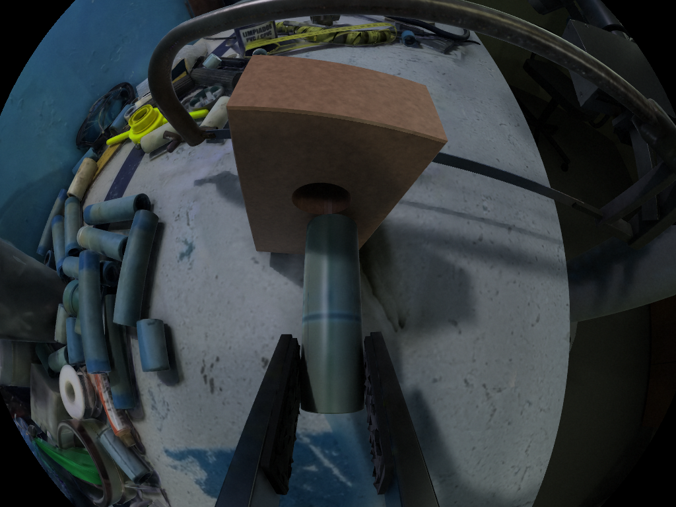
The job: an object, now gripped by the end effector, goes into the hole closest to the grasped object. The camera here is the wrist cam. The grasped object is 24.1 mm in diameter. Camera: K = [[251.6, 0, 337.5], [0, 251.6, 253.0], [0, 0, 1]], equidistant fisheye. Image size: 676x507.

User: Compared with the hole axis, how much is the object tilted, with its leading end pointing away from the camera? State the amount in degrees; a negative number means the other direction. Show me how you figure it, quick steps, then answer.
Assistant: If it were straight, the object would be seen about 65° from end-on
It's seen about 57° from end-on
Its back end leans 65 - 57 = 8° toward the camera, so its leading end points away from the camera
=> 8
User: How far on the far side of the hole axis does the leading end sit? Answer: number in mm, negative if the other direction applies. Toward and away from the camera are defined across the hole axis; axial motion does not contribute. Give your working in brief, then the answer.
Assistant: Leading end at (332, 228), hole at (321, 200)
Gap along the axis ≈ 4.4 mm
Pushed straight in, it lands at (332, 220)
Its miss has a component of 19.6 px away from the camera
Scale that way ≈ 1.08 px/mm
Offset = 19.6 / 1.08 = 18.1 mm
=> 18.1
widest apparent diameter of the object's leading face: 51 px
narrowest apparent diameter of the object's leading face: 28 px
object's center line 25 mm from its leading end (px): (332, 276)
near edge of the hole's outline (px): (321, 182)
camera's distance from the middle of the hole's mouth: 10.6 cm
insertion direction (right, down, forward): [0.00, -0.94, 0.34]
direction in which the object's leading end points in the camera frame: [-0.01, -0.89, 0.46]
